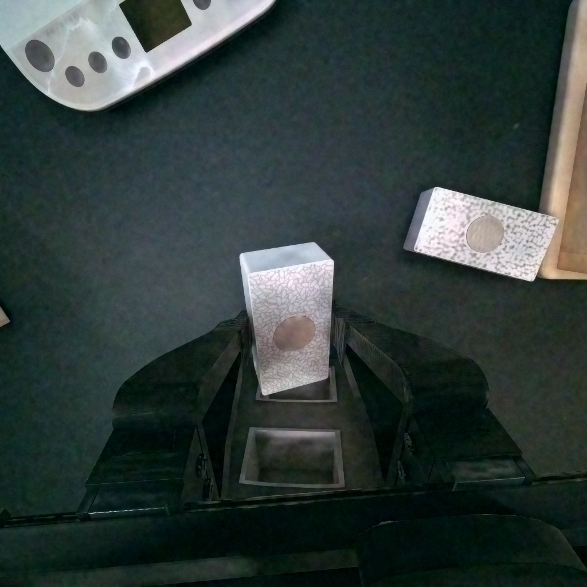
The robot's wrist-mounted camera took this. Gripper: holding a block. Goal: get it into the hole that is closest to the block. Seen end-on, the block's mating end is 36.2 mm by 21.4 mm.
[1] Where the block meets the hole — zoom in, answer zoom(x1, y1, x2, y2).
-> zoom(170, 210, 430, 470)
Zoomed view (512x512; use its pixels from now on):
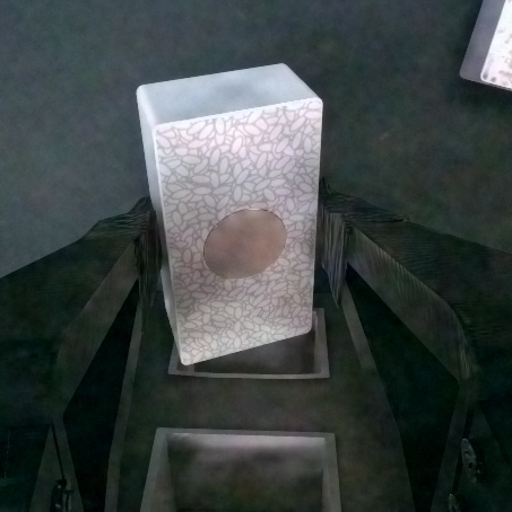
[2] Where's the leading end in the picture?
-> (237, 321)
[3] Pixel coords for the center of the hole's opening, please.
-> (250, 340)
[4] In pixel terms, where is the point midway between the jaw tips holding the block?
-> (235, 203)
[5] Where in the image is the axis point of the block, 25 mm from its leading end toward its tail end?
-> (233, 252)
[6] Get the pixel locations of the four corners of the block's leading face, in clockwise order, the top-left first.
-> (166, 311), (283, 282), (311, 332), (182, 368)
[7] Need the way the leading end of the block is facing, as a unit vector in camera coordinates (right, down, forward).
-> [0.03, 0.85, 0.53]
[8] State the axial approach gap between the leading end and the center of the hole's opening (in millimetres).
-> 4.5
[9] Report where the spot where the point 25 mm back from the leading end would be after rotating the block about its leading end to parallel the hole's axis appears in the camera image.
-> (233, 251)
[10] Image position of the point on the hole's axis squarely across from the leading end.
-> (249, 328)
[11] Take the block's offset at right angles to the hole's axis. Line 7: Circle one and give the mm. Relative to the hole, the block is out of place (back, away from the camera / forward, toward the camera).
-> Back, away from the camera, 2.7 mm
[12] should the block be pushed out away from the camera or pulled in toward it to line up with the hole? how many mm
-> pulled in toward the camera, 2.7 mm
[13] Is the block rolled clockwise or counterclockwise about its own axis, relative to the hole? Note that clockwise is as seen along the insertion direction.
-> counterclockwise
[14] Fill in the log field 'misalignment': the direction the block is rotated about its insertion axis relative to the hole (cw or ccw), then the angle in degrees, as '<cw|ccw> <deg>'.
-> ccw 21
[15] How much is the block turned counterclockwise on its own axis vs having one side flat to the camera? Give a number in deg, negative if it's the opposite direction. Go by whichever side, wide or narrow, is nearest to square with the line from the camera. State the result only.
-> 15
